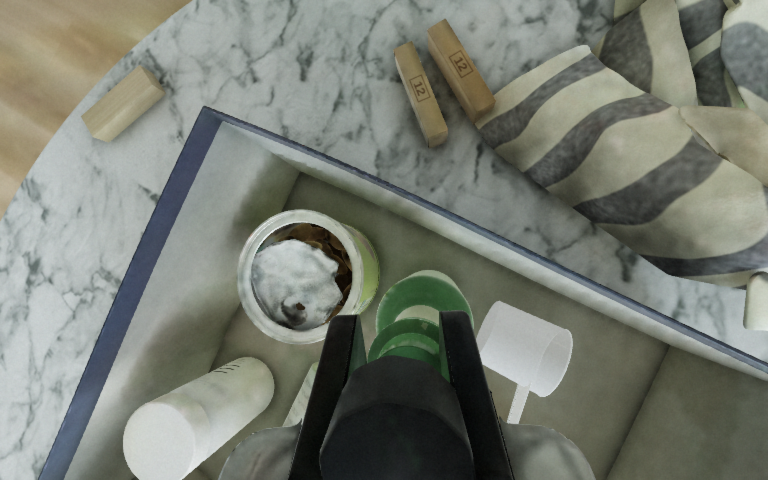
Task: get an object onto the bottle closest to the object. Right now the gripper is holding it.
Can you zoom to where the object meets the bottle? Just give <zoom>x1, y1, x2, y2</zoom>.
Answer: <zoom>280, 190, 570, 480</zoom>
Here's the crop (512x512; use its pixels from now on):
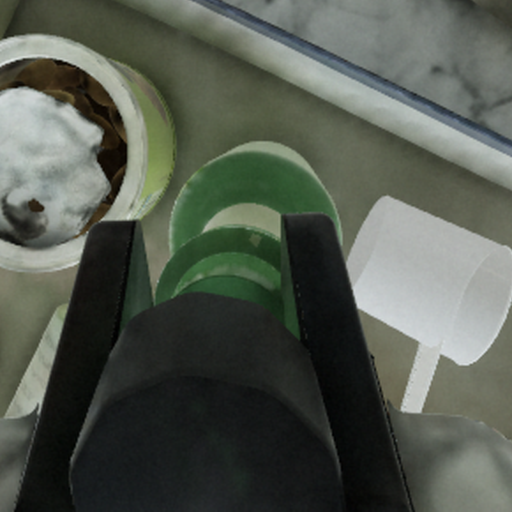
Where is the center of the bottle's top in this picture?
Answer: [227, 347]
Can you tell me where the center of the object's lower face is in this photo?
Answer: [209, 392]
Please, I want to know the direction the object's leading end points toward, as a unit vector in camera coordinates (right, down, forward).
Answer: [0.08, -0.11, 0.99]
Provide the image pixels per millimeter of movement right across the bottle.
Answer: 7.2
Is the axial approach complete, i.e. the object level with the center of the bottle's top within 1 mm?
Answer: No
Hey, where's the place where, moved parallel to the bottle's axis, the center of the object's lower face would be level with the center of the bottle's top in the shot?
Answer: [228, 323]
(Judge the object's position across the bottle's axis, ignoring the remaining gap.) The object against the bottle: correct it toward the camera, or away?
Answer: away
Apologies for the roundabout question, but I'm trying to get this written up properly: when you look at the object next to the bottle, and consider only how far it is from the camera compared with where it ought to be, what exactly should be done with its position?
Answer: Move it farther from the camera
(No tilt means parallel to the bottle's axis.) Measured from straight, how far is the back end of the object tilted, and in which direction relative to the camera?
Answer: 8°, away from the camera
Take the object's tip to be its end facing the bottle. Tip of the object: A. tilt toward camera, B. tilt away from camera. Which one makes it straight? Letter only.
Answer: B
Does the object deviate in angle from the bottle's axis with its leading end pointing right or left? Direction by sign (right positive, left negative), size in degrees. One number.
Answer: -7
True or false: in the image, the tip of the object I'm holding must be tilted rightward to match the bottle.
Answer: True
